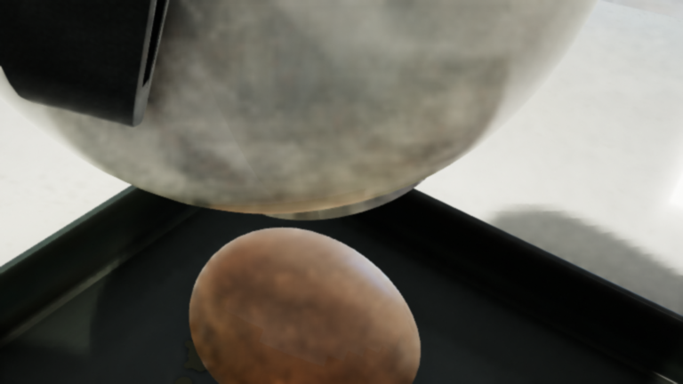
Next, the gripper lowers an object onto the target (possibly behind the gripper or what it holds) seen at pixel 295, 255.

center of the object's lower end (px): (333, 148)
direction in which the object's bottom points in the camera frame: [0.17, 0.80, 0.58]
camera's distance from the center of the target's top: 18.1 cm
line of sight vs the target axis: 47.0°
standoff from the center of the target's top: 29.8 mm
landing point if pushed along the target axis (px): (324, 259)
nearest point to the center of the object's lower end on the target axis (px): (300, 144)

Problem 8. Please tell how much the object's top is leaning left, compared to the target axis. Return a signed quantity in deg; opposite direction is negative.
+14.0

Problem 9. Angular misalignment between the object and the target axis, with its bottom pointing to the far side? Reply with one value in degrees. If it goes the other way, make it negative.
-2.5

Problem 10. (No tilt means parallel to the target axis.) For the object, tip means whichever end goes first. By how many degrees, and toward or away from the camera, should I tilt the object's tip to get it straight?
2.5 degrees, away from the camera.
